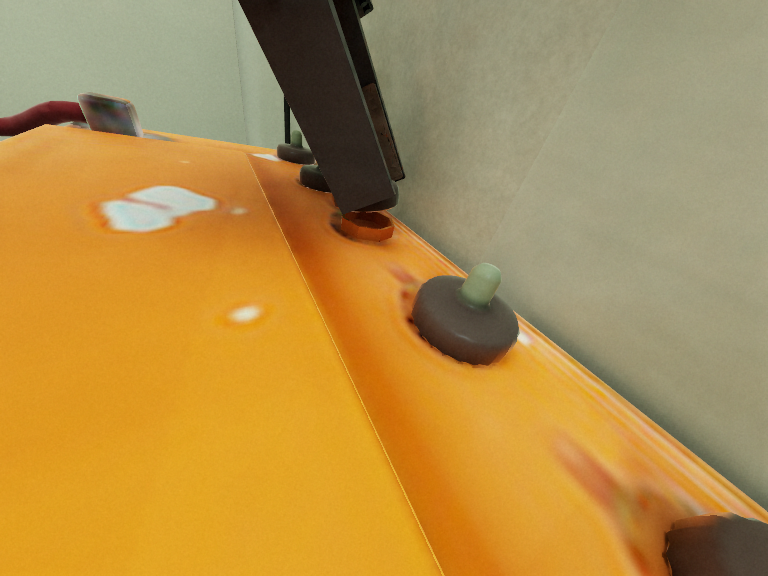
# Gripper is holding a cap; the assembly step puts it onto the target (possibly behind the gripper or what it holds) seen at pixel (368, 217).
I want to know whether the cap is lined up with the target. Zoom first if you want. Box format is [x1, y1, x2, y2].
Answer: [310, 160, 430, 280]
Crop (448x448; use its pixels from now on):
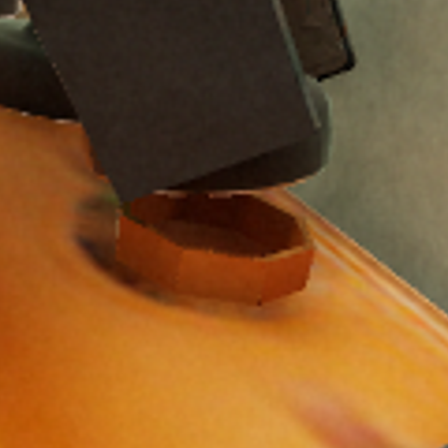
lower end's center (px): (210, 162)
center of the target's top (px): (218, 215)
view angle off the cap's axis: 76°
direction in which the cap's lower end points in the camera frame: [0.00, 0.83, 0.56]
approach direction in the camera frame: [-0.22, 0.78, 0.58]
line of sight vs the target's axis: 70°
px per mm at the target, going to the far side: 2.4
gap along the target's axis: 6.1 mm
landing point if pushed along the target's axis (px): (203, 202)
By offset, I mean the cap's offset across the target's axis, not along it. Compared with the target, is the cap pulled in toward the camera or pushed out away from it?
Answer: Pushed out
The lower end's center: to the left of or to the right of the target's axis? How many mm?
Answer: left, 2.5 mm
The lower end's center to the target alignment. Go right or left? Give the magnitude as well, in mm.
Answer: right, 2.5 mm
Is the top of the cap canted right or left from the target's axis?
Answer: left
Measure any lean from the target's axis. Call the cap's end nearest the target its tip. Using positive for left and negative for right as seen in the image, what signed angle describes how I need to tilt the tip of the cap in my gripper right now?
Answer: 13°
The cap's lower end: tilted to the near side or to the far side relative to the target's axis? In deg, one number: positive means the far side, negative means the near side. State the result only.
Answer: -2
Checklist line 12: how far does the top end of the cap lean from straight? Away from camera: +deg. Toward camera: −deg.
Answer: 2°
